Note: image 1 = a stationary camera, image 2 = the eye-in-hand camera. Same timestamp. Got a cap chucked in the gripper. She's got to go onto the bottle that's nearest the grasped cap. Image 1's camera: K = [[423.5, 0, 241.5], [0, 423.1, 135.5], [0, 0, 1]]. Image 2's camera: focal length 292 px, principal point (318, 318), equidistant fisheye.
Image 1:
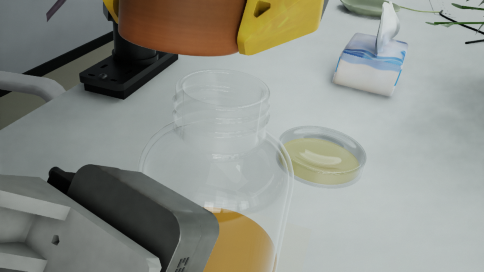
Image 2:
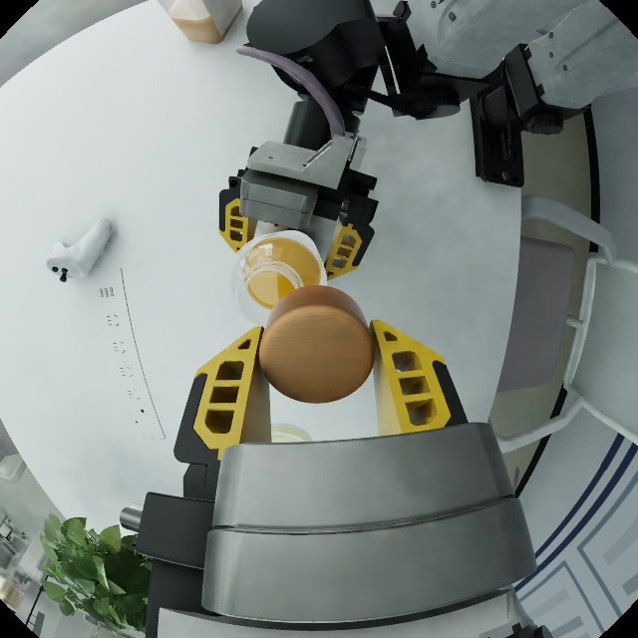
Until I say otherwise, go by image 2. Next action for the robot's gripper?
Swing the cap's back end 8° nearer to the camera, pivoting on its leading end. Shift the cap 27 mm to the left and 9 mm nearer to the camera. Then push it straight on.
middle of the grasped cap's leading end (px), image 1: (181, 40)
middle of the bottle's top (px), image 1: (223, 86)
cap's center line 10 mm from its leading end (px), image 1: (183, 15)
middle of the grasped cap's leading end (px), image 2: (316, 331)
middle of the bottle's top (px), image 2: (268, 300)
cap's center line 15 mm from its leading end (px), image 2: (316, 347)
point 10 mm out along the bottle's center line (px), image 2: (265, 305)
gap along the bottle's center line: 9 mm
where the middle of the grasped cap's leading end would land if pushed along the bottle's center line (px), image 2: (315, 325)
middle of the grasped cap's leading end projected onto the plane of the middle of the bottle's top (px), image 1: (180, 61)
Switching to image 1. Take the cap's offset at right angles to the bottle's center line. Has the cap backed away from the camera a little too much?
Yes
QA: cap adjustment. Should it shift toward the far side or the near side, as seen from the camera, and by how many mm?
Near side, 22 mm
